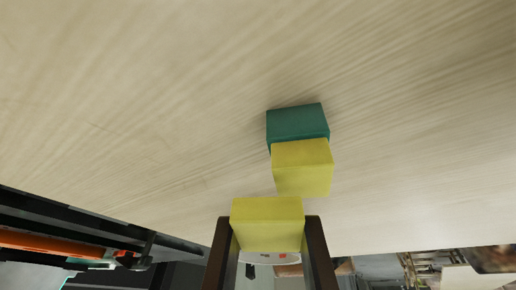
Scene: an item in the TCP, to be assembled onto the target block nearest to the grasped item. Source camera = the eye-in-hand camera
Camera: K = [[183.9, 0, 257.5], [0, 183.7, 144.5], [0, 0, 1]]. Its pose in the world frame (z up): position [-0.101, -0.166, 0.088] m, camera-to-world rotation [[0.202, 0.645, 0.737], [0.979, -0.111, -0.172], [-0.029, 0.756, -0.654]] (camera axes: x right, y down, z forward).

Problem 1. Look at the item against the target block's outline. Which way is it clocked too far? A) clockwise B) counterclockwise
A
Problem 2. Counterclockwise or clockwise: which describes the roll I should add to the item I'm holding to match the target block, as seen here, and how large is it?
Counterclockwise, 6°.
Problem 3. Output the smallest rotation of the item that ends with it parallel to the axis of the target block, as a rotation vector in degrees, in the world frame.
[1, 6, 0]
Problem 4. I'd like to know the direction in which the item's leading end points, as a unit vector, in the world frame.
[0.11, -0.02, -0.99]
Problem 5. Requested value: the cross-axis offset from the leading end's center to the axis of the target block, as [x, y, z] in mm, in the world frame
[1.8, 17.5, 0.0]
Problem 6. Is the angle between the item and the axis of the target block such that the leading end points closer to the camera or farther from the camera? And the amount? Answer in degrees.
farther, 6 degrees
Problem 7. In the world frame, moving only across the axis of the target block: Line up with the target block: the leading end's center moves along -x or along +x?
+x
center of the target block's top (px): [303, 185]
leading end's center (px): [268, 214]
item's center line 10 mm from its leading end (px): [268, 237]
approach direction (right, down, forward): [0.03, -0.76, 0.65]
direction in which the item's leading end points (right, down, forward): [0.03, -0.68, 0.73]
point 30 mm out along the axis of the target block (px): [313, 252]
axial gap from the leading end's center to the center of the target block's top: 0.015 m
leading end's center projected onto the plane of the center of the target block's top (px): [268, 186]
